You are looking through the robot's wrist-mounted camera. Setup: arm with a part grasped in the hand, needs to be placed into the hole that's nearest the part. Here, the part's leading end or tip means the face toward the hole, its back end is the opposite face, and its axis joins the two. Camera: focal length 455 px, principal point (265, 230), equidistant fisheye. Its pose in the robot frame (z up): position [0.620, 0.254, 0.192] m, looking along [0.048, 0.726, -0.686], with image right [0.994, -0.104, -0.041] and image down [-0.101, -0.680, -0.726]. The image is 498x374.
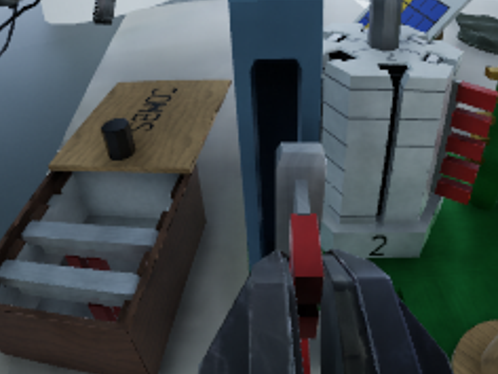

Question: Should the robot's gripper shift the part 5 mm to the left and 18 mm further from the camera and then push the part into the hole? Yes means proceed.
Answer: No. That move goes the wrong way. Shift the part 5 mm to the left and 18 mm nearer to the camera. Then guide it straight in.

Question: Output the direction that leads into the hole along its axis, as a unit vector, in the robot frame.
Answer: [0.12, 0.99, 0.00]

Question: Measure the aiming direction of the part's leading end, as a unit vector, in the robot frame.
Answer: [0.10, 0.99, 0.00]

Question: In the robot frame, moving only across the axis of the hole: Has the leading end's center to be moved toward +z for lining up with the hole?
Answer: Yes

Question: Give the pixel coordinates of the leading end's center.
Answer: (295, 254)

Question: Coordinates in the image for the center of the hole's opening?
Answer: (278, 193)

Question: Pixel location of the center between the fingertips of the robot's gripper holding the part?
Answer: (303, 269)

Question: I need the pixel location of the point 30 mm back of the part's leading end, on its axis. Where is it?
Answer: (300, 338)

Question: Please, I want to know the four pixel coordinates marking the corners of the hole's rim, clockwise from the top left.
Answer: (249, 59), (302, 58), (298, 284), (262, 285)

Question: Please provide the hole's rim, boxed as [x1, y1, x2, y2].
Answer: [249, 58, 302, 285]

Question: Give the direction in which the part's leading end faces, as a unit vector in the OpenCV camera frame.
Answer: [0.00, -0.69, 0.72]

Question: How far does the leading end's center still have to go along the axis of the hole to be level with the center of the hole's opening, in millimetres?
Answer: 8 mm

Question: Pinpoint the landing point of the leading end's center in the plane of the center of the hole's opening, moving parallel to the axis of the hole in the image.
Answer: (294, 236)

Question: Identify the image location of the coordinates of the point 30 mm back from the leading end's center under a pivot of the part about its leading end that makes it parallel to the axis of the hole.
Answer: (298, 338)
